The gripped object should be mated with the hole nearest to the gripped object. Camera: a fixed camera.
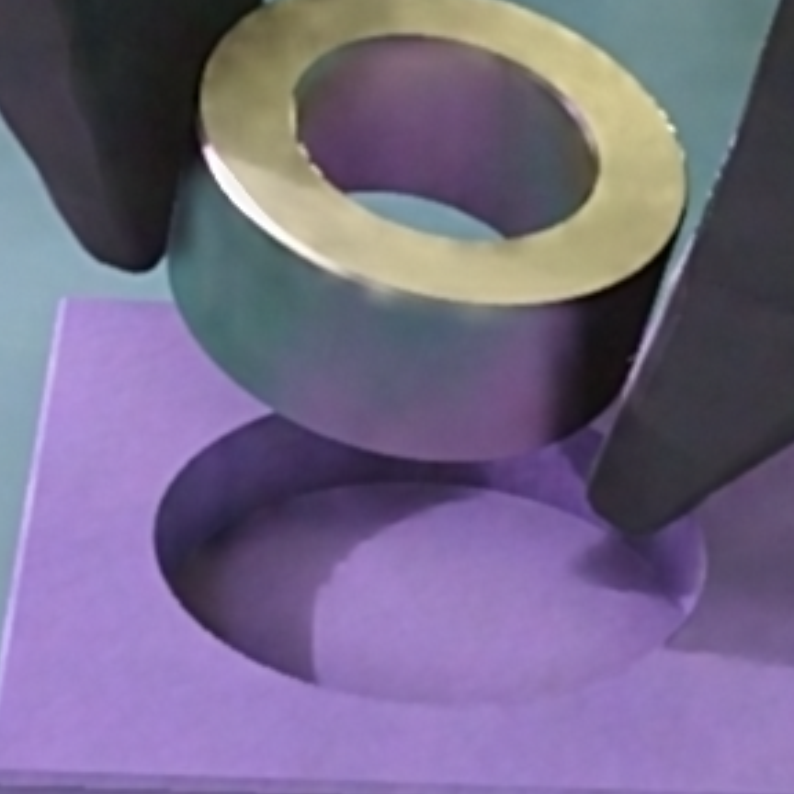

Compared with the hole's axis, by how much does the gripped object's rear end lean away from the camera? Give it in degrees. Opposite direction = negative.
-11.0

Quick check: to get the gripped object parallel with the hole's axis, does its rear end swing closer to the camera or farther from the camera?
Farther

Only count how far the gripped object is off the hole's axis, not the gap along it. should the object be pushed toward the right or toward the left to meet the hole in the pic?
toward the right

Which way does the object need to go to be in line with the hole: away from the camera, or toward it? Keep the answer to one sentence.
It needs to go toward the camera.

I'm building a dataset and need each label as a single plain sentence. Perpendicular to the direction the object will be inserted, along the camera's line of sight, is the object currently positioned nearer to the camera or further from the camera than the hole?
It is positioned further from the camera.

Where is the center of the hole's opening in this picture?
(430, 536)

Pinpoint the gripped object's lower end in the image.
(405, 292)

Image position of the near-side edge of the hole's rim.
(423, 704)

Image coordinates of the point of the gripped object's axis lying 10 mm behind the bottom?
(444, 141)

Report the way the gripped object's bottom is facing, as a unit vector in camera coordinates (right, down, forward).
[-0.22, 0.62, 0.76]

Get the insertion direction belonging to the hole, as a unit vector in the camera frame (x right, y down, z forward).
[-0.06, 0.77, 0.63]

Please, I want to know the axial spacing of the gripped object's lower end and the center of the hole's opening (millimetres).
12.6 mm

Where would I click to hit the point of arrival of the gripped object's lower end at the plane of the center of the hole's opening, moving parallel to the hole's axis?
(394, 496)

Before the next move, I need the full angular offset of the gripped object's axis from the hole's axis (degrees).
14.4 degrees
